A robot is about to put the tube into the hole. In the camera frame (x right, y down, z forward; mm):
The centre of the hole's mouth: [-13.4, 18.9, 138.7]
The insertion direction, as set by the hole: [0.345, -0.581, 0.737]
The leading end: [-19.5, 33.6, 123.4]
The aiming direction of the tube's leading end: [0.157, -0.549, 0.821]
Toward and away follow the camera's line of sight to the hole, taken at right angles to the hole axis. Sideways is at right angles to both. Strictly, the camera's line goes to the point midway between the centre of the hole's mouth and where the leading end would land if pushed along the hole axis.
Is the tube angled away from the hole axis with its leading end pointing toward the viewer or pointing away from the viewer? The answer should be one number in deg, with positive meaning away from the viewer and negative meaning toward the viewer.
9

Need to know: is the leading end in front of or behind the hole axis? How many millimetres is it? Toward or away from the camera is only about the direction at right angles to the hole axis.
behind, 1.3 mm

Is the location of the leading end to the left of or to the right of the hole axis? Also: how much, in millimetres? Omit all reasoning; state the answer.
right, 2.3 mm

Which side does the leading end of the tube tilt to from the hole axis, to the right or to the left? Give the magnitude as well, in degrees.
left, 8 degrees
